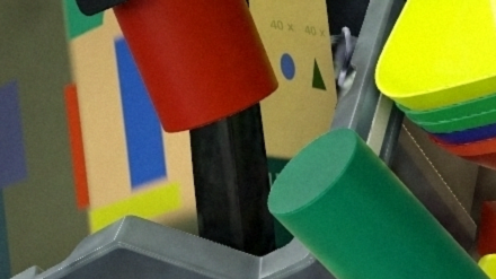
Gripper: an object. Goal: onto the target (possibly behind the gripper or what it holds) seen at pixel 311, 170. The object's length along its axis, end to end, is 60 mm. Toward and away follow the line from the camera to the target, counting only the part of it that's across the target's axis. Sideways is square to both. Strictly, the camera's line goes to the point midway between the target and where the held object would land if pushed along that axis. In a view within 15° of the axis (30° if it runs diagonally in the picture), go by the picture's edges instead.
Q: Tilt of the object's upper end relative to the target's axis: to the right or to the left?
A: right

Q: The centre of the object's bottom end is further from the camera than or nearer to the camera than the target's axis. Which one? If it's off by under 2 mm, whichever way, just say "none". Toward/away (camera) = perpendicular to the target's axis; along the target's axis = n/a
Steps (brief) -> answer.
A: Lower end at [222, 108], target at [311, 170]
Gap along the axis ≈ 29.5 mm
Pushed straight on, it lands at [301, 189]
Its miss has a component of 7.0 px nearer to the camera
Scale that way ≈ 1.62 px/mm
Offset = 7.0 / 1.62 = 4.3 mm
Answer: nearer

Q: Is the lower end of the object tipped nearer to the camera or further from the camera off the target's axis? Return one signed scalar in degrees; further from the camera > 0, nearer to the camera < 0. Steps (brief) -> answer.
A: If it were straight, the object would be seen about 71° from end-on
It's seen about 81° from end-on
Its upper end leans 81 - 71 = 10° further from the camera, so its lower end points nearer to the camera
Answer: -10

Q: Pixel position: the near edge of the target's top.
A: [328, 187]

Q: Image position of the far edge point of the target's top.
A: [294, 154]

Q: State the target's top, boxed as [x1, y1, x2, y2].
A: [266, 126, 356, 215]

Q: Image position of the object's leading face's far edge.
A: [212, 102]

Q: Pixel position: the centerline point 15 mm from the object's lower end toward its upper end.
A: [197, 49]

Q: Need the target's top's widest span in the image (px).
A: 116 px

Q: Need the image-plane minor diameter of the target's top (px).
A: 47 px

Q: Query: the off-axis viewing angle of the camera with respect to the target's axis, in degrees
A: 66°

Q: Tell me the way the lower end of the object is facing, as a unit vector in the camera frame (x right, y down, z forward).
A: [0.35, 0.90, 0.25]

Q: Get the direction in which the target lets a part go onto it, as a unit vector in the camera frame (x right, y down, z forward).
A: [0.63, 0.65, 0.43]

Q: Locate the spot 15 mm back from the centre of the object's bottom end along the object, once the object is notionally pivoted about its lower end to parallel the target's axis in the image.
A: [179, 64]
